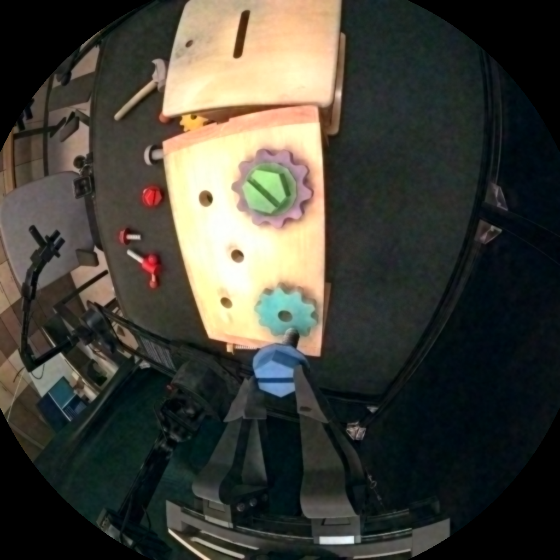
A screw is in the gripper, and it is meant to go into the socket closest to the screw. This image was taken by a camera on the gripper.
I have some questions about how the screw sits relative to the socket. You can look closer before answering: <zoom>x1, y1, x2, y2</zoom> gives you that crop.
<zoom>220, 290, 330, 400</zoom>
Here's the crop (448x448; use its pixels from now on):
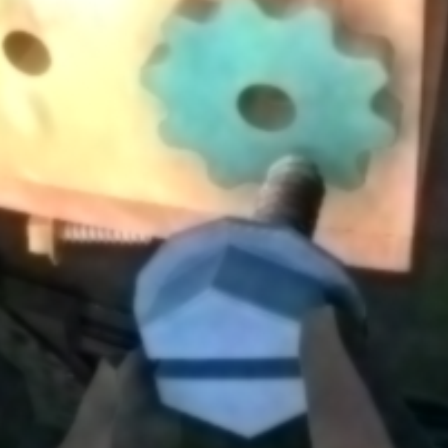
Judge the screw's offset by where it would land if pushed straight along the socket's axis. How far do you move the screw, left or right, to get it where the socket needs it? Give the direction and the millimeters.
10 mm left
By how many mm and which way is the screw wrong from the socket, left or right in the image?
10 mm right
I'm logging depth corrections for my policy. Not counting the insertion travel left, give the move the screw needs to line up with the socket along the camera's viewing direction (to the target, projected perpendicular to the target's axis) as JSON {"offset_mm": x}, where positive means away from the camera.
{"offset_mm": -7}
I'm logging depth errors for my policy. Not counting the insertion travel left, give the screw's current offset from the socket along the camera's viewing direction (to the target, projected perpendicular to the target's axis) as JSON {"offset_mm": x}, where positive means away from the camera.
{"offset_mm": 7}
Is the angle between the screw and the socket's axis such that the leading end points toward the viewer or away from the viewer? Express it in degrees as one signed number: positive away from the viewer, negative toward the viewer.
17
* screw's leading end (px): [295, 178]
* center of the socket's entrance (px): [266, 108]
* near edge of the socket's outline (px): [273, 86]
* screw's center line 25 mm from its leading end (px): [272, 243]
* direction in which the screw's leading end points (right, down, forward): [0.21, -0.22, 0.95]
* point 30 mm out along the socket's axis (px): [223, 214]
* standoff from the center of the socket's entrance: 9 mm
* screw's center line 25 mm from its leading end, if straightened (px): [263, 273]
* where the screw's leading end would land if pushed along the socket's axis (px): [305, 148]
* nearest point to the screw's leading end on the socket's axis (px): [254, 137]
